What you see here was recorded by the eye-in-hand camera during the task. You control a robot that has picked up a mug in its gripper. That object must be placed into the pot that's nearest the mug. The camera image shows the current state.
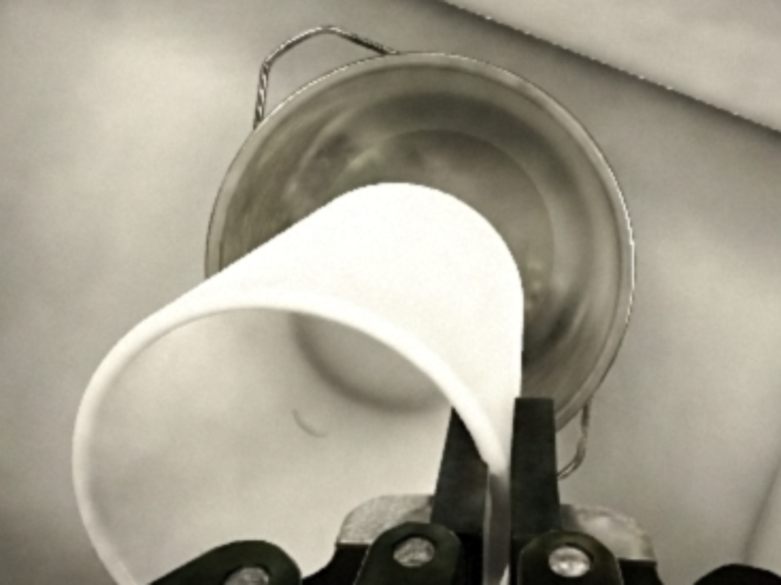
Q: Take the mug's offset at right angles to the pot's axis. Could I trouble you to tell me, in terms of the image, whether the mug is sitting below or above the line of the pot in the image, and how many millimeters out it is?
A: Below, 7.5 mm
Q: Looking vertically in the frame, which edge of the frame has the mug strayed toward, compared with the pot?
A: The bottom edge
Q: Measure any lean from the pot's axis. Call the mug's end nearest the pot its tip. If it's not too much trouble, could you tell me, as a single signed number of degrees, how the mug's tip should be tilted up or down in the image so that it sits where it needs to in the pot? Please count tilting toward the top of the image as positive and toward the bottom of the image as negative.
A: -13°
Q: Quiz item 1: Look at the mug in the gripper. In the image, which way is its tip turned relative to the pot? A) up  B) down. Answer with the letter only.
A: A
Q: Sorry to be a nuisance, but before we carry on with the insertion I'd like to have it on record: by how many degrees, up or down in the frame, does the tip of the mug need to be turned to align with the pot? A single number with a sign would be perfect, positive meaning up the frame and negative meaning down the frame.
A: -13°
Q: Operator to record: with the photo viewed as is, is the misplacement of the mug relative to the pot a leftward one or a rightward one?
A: Leftward
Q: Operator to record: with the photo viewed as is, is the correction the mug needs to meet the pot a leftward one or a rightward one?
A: Rightward
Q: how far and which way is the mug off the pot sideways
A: 3.9 mm left
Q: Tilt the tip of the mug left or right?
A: Left
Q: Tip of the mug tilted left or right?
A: Right
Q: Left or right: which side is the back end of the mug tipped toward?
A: Left
